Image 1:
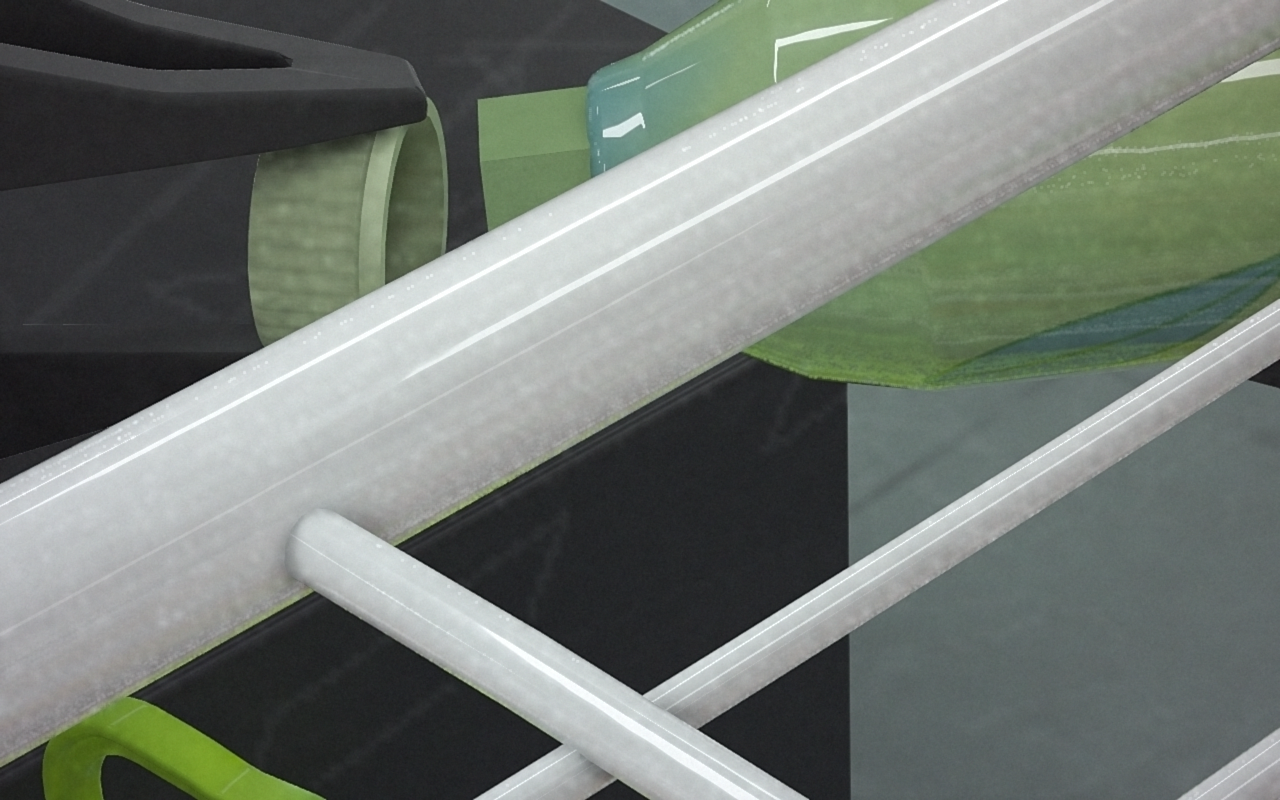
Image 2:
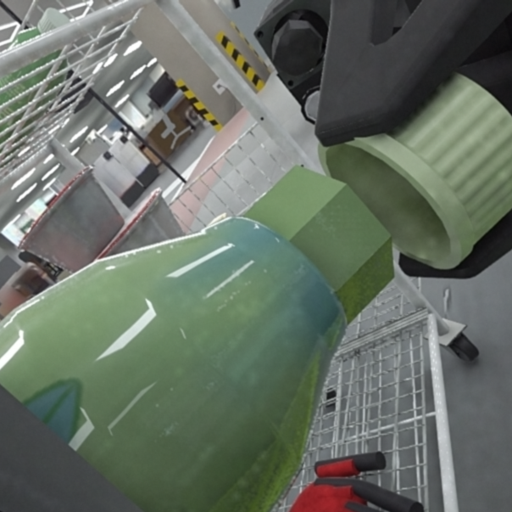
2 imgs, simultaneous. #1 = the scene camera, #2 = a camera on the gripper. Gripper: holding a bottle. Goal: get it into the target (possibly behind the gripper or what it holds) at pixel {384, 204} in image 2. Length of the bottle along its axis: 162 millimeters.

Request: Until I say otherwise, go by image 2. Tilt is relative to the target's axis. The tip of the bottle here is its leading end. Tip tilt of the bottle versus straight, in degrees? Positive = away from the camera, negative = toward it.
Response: +13.2°
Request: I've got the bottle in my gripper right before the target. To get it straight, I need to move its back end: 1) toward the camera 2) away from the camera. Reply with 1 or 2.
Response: 2
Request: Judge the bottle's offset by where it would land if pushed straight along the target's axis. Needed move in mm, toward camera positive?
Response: -2.0 mm
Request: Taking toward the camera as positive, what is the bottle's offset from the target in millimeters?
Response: 2.0 mm
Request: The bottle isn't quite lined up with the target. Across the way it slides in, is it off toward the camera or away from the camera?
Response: toward
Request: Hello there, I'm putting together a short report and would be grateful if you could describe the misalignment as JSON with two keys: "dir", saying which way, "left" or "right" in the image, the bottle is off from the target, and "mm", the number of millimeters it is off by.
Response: {"dir": "left", "mm": 3.5}
